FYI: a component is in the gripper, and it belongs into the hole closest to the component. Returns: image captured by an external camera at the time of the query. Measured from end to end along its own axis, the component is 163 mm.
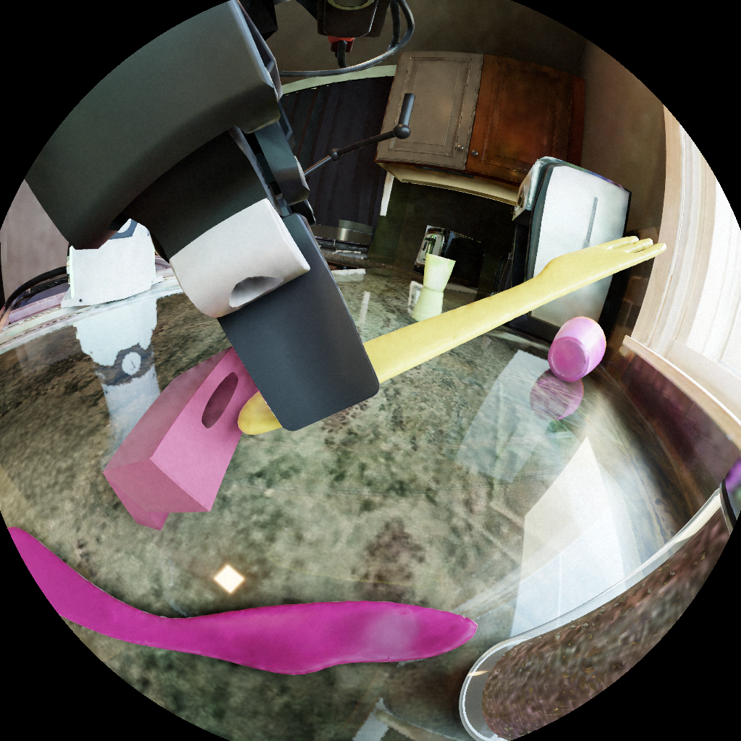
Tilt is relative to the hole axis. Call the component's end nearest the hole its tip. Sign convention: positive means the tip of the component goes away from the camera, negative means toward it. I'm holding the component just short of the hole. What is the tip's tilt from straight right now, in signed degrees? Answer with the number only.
-6.4
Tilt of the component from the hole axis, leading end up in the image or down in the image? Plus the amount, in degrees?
3.8° down
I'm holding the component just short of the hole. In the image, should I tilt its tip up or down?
Up
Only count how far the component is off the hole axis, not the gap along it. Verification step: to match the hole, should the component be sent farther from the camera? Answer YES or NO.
NO
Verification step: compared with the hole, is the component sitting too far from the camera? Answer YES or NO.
YES
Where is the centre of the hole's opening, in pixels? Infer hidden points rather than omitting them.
x=221, y=397
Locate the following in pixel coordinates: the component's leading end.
x=240, y=417
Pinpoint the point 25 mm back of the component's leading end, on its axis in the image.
x=314, y=384
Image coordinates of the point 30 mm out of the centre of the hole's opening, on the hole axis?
x=308, y=362
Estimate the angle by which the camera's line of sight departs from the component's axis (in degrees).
56.4
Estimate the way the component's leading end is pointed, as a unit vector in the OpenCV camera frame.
[-0.91, 0.40, 0.08]
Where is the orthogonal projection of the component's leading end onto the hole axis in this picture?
x=227, y=395
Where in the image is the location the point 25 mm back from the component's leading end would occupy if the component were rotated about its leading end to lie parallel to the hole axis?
x=313, y=392
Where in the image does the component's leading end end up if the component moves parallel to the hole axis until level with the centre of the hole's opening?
x=234, y=419
